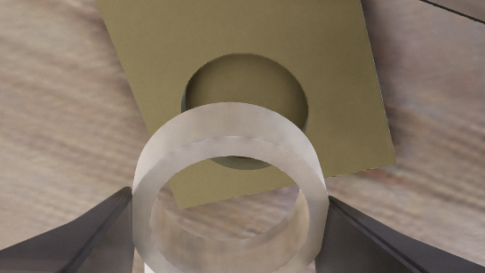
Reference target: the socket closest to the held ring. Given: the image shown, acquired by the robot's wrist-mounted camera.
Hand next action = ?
Swing the held ring's back end 9° left, pivoting on its leading end. Move the held ring 0.024 m farther from the camera. Then guide it straight in.
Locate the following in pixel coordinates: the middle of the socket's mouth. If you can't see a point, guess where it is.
[244, 114]
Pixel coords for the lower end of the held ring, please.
[228, 183]
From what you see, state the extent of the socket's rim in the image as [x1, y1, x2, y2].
[180, 52, 308, 170]
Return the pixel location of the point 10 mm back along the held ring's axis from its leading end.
[229, 209]
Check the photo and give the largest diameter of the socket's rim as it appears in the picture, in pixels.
128
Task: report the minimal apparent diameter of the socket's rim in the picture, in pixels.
116
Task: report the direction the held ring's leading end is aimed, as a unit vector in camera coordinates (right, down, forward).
[-0.04, -0.52, 0.85]
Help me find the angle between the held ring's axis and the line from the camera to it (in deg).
34
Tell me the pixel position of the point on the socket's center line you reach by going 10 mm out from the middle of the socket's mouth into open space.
[241, 125]
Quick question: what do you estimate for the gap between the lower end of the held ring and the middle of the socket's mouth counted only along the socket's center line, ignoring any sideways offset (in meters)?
0.091
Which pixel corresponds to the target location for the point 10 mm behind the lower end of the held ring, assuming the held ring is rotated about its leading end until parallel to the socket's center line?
[222, 207]
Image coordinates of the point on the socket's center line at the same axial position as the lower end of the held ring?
[206, 265]
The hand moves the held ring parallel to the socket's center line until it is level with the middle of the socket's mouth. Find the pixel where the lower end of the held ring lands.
[260, 52]
